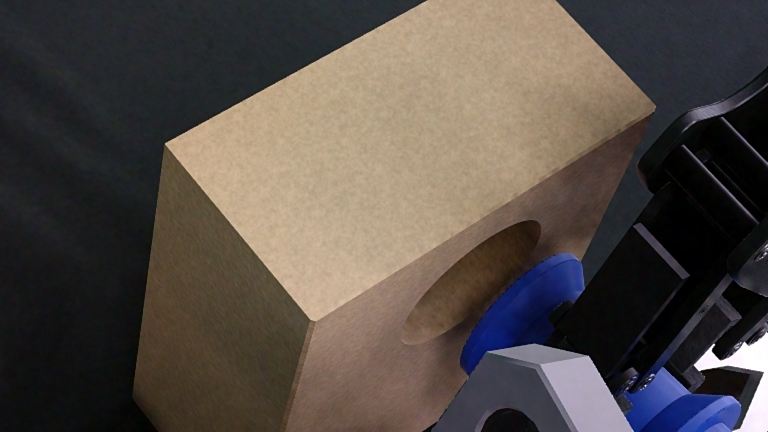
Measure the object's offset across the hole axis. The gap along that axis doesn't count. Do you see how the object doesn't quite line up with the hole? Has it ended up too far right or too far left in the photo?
It's ended up too far right.
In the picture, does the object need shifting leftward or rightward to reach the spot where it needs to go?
It needs shifting leftward.
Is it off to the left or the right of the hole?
right
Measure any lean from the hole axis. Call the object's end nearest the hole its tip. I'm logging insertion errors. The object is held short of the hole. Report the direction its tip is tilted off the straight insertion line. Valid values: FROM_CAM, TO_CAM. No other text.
FROM_CAM
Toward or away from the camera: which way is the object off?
Away from the camera
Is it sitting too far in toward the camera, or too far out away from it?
Too far out away from it
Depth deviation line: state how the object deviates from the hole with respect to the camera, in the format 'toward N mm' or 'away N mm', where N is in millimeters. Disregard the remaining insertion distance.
away 13 mm
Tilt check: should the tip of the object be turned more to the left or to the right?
right
